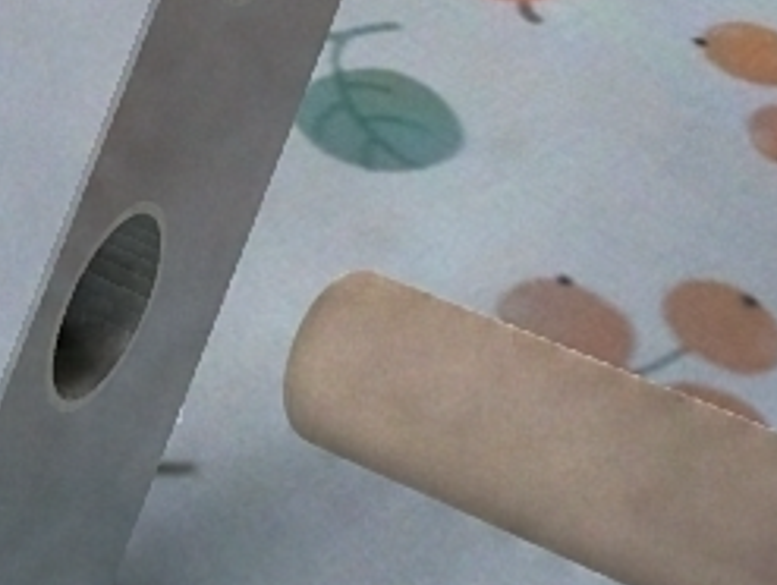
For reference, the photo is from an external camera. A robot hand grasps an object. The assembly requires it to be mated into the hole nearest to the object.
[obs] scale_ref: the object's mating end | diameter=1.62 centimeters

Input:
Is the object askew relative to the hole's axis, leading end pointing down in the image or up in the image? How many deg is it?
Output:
1.1° down
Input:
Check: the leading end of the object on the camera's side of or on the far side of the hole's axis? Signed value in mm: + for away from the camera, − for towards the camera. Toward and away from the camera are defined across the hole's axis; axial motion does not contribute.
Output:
8.5
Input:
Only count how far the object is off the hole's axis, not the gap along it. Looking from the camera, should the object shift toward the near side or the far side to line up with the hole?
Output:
Near side
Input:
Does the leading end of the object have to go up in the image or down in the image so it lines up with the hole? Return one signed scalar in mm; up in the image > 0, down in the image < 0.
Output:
-4.4
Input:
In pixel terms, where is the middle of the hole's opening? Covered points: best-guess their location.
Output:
[109, 306]
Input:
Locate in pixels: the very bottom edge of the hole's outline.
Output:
[66, 401]
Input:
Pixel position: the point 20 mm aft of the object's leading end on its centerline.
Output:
[510, 427]
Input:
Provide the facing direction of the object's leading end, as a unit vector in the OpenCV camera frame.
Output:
[-0.87, -0.31, 0.38]
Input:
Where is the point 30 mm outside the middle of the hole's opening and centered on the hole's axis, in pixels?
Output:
[423, 452]
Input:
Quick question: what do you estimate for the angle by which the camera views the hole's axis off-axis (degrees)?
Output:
68.8
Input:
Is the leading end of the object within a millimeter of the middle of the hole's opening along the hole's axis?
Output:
no
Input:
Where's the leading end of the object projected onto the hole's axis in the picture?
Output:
[256, 374]
